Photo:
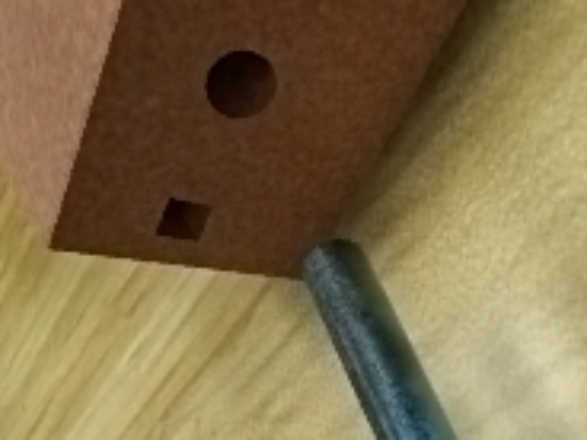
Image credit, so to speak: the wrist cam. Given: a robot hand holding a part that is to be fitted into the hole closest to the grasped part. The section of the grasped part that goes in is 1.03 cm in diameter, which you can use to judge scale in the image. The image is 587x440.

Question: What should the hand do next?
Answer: Tilt the part's back end 6° right and 5° away from the camera, pivoting on its leading end. Move the part 3.0 mm right and 2.8 mm toward the camera. Then push it straight in.
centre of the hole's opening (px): (242,85)
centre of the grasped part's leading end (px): (333,263)
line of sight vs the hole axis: 41°
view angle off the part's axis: 48°
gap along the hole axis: 33.9 mm
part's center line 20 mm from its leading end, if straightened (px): (398,364)
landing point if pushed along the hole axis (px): (234,108)
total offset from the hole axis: 4.1 mm
